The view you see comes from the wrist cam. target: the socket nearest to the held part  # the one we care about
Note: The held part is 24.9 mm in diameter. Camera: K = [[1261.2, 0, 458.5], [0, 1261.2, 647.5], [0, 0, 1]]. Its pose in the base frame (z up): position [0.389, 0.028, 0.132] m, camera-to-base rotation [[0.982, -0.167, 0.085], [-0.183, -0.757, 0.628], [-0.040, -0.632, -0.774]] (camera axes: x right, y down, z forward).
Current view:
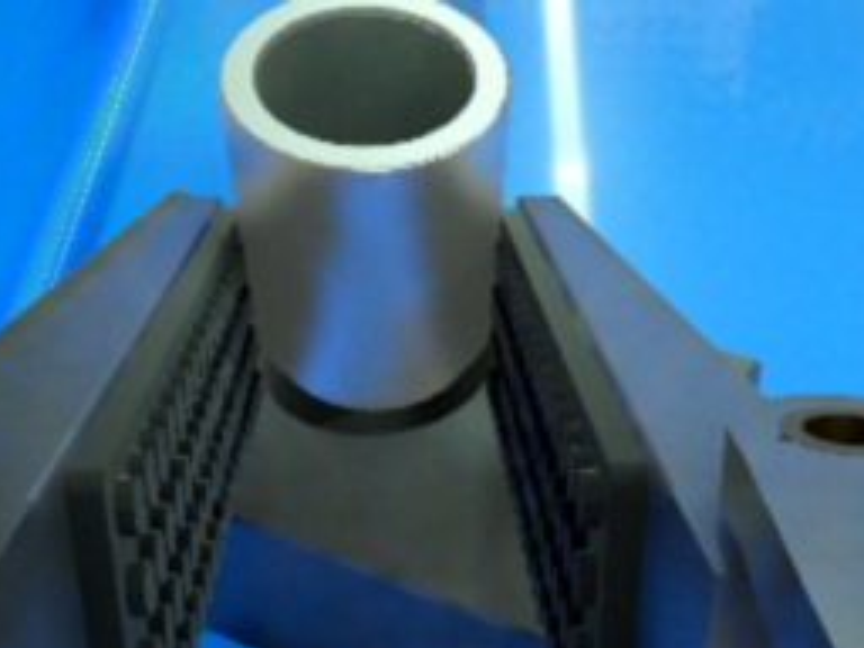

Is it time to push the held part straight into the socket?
Not yet. Tilt the held part's top 3 deg to the left and 9 deg away from the viewer, pivoting on its bottom. Move the held part 12 mm away from the viewer. Then slide it straight in.
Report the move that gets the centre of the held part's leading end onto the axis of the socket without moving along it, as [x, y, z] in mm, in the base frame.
[0.9, 11.6, 0.0]
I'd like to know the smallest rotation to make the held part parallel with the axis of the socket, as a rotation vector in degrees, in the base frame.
[-9, -3, 0]
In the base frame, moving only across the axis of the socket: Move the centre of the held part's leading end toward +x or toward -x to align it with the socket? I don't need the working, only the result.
+x
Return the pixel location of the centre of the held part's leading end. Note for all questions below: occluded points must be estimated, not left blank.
(374, 336)
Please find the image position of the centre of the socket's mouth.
(377, 358)
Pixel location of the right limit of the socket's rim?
(491, 346)
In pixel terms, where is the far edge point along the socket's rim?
(369, 290)
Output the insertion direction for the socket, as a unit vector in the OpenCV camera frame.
[0.04, 0.63, 0.77]
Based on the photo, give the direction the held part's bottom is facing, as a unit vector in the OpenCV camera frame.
[-0.03, 0.51, 0.86]
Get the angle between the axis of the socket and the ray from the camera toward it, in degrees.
52
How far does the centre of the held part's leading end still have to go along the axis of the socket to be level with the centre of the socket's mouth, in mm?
12 mm
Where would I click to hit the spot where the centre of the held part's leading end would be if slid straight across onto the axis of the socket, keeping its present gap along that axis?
(367, 273)
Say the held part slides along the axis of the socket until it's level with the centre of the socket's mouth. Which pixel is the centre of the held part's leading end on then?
(383, 422)
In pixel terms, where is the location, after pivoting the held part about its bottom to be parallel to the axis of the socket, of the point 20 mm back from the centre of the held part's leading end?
(354, 161)
